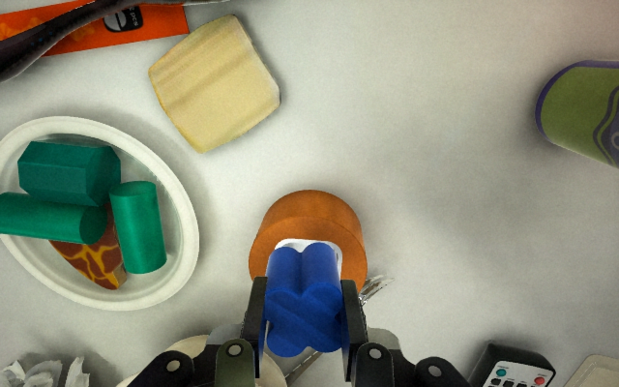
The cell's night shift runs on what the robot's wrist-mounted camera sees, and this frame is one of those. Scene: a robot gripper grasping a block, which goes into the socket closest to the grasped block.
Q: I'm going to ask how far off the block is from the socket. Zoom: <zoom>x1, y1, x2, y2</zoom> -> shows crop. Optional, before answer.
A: <zoom>160, 157, 390, 387</zoom>
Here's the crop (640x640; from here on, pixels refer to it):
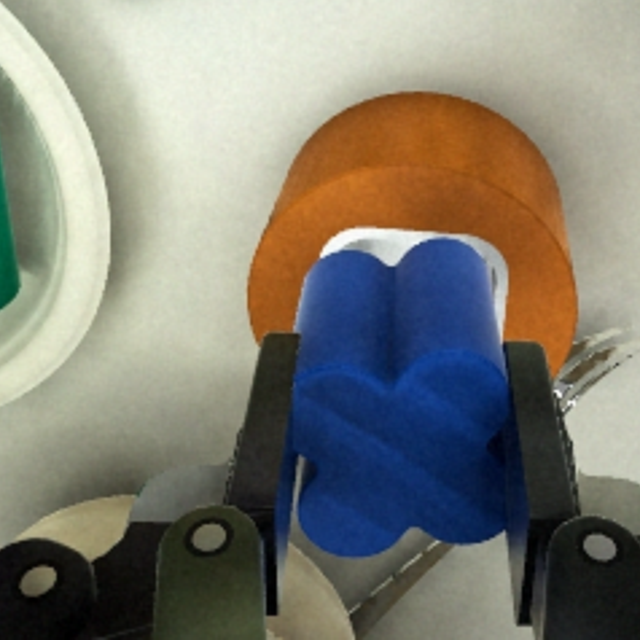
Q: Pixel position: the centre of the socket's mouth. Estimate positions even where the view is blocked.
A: [410, 312]
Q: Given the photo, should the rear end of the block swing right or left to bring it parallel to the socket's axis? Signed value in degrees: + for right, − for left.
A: -3
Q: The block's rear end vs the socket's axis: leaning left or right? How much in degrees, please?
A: right, 3 degrees
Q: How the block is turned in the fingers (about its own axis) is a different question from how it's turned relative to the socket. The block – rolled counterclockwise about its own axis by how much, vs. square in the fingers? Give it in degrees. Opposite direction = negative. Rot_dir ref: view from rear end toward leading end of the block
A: +11
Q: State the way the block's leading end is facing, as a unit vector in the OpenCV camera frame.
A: [-0.01, -0.30, 0.95]
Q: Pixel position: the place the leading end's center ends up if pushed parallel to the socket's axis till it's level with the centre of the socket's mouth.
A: [411, 251]
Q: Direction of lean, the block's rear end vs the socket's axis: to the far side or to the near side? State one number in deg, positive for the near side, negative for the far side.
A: +6
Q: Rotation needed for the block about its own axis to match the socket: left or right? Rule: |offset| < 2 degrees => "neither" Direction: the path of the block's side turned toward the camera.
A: right
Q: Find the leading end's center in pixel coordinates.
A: [402, 326]
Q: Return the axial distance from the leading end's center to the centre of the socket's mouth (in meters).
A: 0.0273 m
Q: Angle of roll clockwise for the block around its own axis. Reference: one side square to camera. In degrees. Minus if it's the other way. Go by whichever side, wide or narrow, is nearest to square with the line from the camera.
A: -9
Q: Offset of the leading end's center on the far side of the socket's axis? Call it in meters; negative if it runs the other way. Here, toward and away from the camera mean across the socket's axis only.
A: -0.0161
